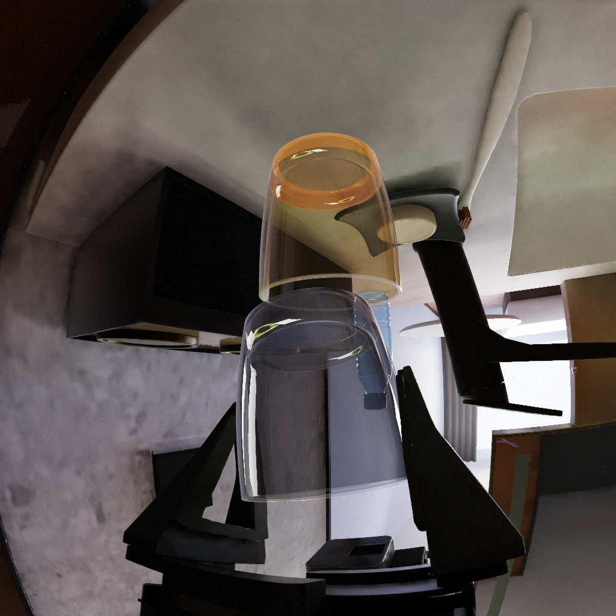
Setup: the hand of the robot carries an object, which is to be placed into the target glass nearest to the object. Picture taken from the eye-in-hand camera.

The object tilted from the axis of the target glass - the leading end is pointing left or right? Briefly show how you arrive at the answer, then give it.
Leading end at [308, 323]
50 mm back along its center line: [321, 425]
If it were straight, that would be at [310, 426]
The difference has a component of 12.1 px right
At about 2.24 px/mm, that's 12.1 / 2.24 = 5.4 mm
Its rear end leans asin(5.4 / 50) = 6° that way, so its leading end points left
=> left
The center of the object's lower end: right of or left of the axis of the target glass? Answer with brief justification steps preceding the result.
Leading end at [308, 323], target glass at [330, 297]
Gap along the axis ≈ 13.1 mm
Pushed straight in, it lands at [308, 296]
Its miss has a component of 22.3 px left
Scale that way ≈ 2.01 px/mm
Offset = 22.3 / 2.01 = 11.1 mm
=> left
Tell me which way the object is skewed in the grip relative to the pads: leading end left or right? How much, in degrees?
2 degrees left
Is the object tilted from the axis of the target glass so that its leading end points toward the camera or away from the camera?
away
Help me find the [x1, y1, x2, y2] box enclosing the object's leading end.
[244, 285, 371, 349]
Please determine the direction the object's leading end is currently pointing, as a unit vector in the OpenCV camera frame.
[-0.11, -0.84, 0.52]
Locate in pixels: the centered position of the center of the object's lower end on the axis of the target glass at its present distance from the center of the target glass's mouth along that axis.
[331, 323]
